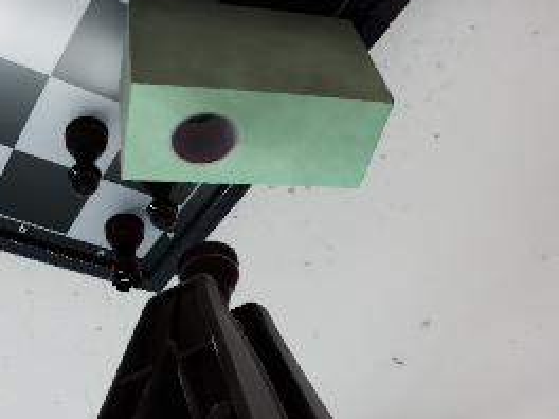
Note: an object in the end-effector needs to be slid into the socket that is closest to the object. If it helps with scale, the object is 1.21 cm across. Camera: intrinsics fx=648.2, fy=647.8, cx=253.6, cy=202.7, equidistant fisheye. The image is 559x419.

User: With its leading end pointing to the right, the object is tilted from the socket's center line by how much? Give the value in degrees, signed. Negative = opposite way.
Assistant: -1

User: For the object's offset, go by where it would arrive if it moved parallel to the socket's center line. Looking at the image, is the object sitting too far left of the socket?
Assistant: Yes

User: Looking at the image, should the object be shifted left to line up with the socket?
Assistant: No

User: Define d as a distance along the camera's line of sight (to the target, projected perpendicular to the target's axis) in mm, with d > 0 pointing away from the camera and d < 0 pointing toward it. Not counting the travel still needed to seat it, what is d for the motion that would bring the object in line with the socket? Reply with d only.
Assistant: -9.6
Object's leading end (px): (206, 261)
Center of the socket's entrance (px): (203, 139)
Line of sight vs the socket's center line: 40°
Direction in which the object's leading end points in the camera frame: [-0.19, -0.69, 0.70]
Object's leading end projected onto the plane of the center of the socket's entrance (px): (193, 175)
